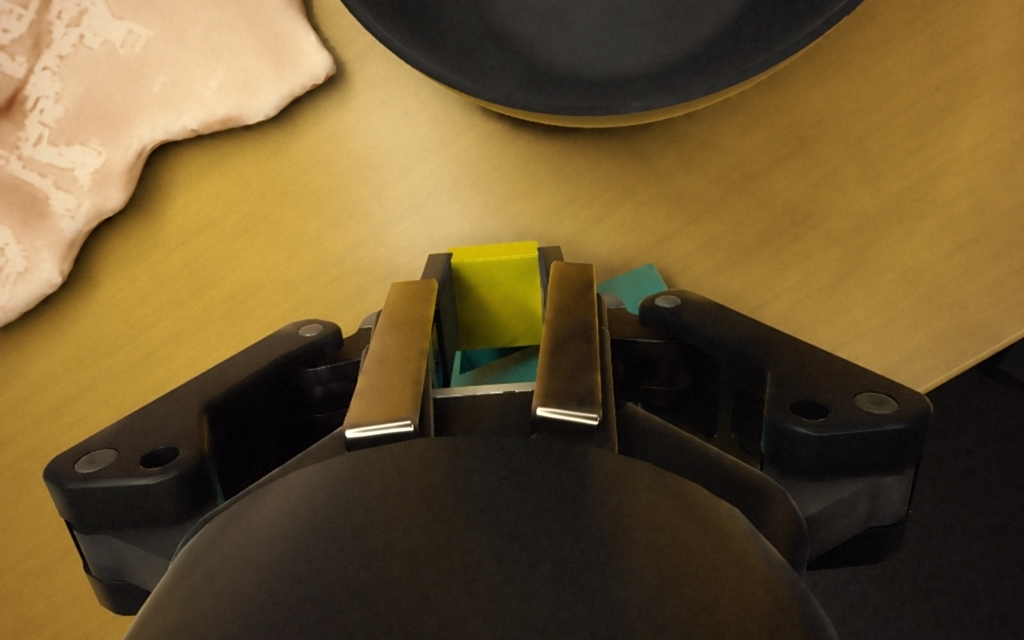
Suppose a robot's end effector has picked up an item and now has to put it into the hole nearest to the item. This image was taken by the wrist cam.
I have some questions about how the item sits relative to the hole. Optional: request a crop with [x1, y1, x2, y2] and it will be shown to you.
[390, 220, 690, 520]
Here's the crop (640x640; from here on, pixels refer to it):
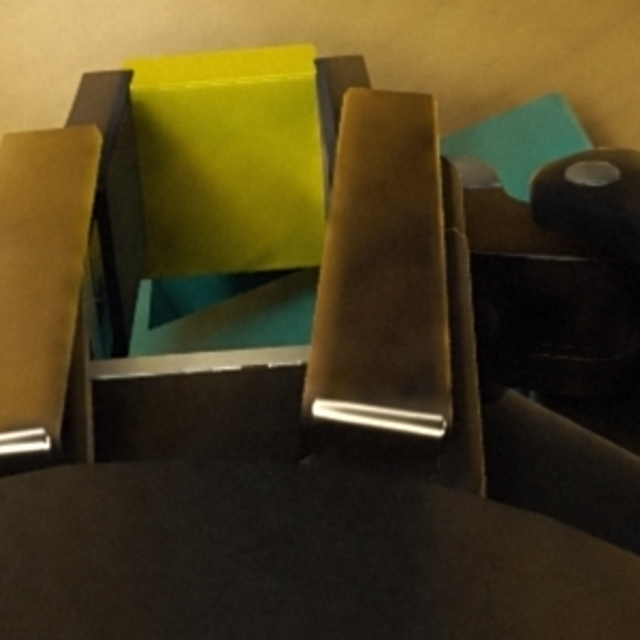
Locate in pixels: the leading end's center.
(235,252)
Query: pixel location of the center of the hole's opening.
(238,264)
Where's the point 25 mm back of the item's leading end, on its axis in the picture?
(218,72)
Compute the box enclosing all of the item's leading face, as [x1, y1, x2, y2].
[137, 225, 334, 282]
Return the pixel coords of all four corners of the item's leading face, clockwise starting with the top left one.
(143,240), (327,225), (334,266), (137,282)
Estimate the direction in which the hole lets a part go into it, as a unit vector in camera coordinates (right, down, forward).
[0.40, 0.81, 0.42]
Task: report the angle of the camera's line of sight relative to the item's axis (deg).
68 degrees
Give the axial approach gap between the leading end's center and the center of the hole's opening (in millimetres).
7 mm
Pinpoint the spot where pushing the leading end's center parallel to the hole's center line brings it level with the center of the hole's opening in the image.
(258,296)
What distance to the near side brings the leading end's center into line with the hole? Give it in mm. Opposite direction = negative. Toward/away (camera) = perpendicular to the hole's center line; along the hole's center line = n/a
-12
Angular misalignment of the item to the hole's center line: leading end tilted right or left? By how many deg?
Left, 20 degrees
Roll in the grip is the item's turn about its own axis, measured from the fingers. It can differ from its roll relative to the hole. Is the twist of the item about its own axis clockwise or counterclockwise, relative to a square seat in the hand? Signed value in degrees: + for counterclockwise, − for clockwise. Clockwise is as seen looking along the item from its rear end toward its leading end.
1
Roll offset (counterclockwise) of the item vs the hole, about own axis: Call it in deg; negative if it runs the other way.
1
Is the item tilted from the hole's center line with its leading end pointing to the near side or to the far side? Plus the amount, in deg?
Near side, 2 degrees
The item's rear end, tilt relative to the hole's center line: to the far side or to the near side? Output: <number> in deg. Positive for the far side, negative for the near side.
2
